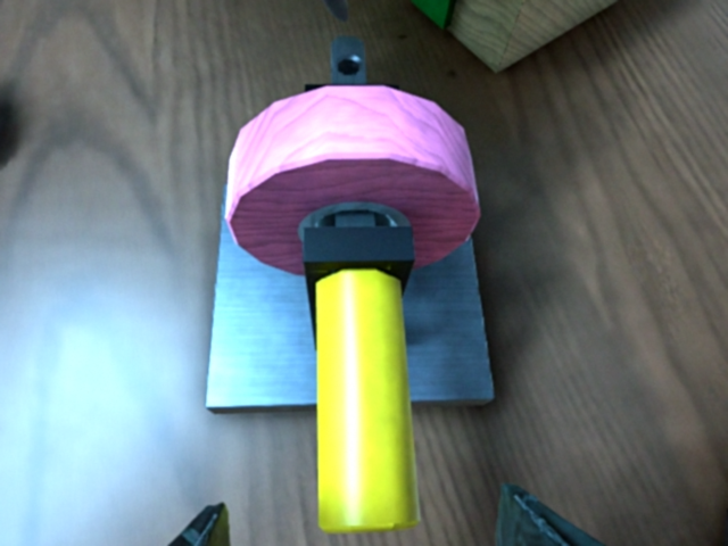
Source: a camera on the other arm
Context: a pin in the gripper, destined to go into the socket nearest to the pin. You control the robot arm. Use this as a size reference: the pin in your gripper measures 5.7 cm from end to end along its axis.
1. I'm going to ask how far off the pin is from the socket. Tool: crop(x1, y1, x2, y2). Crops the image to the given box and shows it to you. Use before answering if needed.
crop(290, 0, 420, 130)
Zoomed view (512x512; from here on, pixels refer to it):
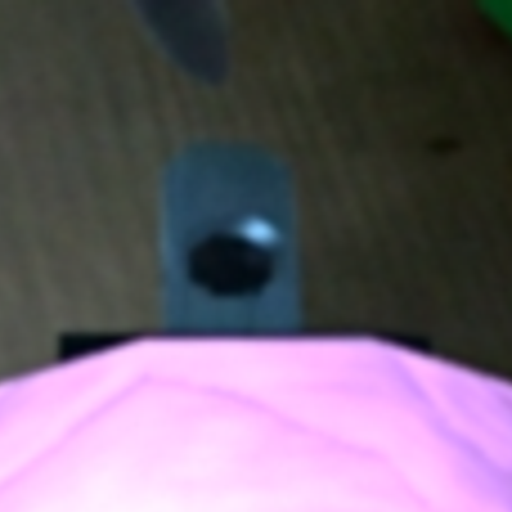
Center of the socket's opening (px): [231, 256]
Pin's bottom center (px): [216, 72]
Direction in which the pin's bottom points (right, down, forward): [0.25, 0.00, 0.97]
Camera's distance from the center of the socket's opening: 17.5 cm
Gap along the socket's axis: 13.9 mm
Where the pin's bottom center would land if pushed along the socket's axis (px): [213, 219]
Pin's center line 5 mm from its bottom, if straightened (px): [217, 13]
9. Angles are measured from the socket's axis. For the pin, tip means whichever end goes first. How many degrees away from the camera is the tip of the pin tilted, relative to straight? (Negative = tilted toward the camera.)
24°
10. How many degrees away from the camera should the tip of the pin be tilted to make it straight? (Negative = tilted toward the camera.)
-24°
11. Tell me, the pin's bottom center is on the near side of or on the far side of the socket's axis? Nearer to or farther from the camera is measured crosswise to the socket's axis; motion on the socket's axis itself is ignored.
Far side
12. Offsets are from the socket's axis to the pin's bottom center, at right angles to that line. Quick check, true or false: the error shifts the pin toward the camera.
False
